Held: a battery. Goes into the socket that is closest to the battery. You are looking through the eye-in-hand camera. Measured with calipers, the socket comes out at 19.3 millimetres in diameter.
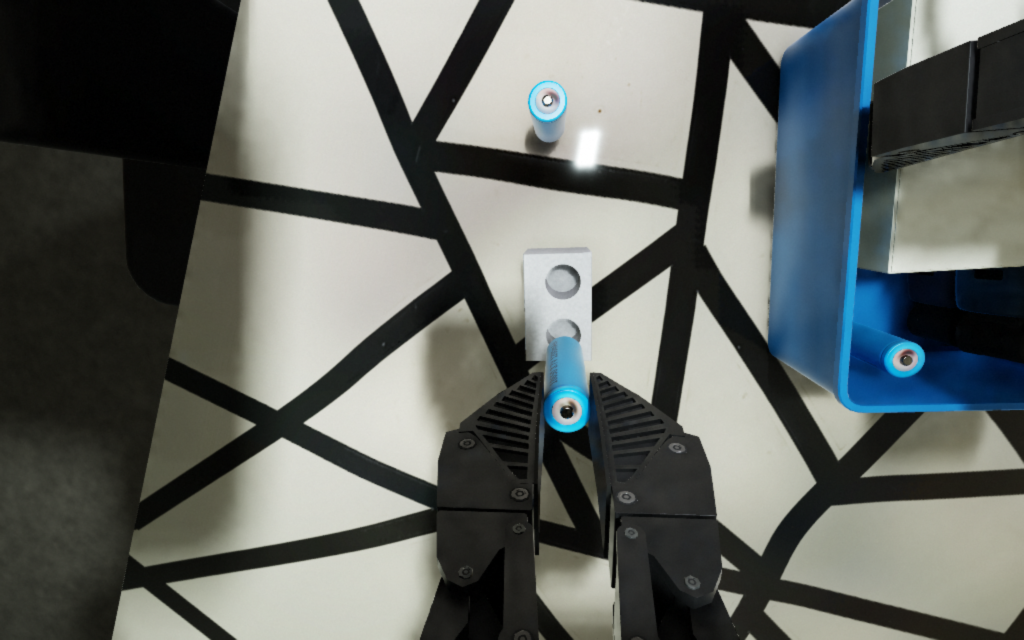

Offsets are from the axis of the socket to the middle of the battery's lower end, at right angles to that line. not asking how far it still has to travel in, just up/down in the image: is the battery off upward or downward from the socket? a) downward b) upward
a
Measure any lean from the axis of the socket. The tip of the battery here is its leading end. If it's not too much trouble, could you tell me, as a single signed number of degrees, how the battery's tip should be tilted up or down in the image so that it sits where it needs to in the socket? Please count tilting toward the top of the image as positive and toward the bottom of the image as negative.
-3°
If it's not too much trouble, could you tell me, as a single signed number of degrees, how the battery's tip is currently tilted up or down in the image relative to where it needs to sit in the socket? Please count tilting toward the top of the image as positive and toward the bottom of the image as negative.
+3°
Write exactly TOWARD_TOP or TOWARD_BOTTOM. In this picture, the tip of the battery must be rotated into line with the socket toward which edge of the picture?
TOWARD_BOTTOM
